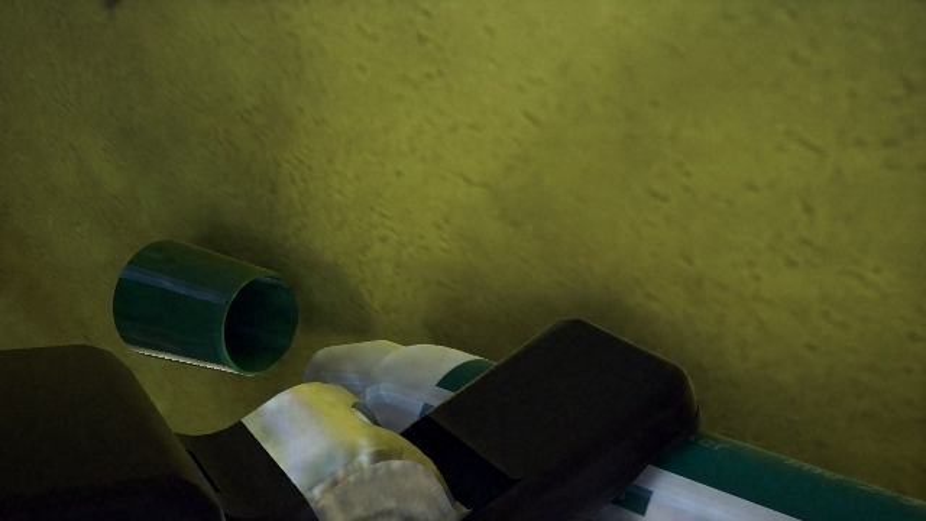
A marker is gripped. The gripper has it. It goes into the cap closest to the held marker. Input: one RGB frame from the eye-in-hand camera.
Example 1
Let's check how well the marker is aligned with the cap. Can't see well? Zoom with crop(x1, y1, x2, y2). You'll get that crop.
crop(180, 140, 510, 470)
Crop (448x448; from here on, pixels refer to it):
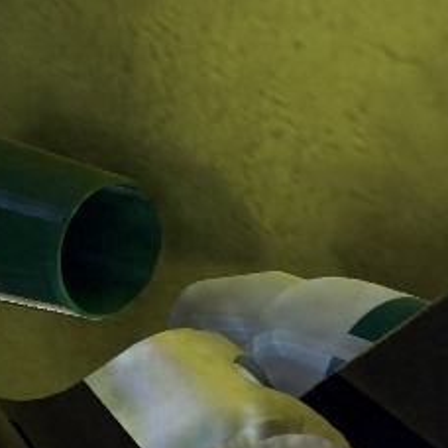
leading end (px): (200, 318)
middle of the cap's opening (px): (111, 249)
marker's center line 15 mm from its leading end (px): (296, 356)
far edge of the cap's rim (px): (155, 262)
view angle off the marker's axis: 41 degrees
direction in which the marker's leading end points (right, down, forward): [-0.70, -0.17, 0.69]
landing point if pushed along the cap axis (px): (97, 288)
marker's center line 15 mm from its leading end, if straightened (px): (314, 351)
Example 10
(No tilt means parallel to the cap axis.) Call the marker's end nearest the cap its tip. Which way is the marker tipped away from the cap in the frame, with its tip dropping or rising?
rising
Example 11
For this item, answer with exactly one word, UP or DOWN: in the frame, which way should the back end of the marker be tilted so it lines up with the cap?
UP
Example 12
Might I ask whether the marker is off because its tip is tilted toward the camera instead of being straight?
No
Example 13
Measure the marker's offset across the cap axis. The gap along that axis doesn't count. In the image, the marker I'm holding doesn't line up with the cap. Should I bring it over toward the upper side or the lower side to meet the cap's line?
upper
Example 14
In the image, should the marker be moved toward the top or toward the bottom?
Top
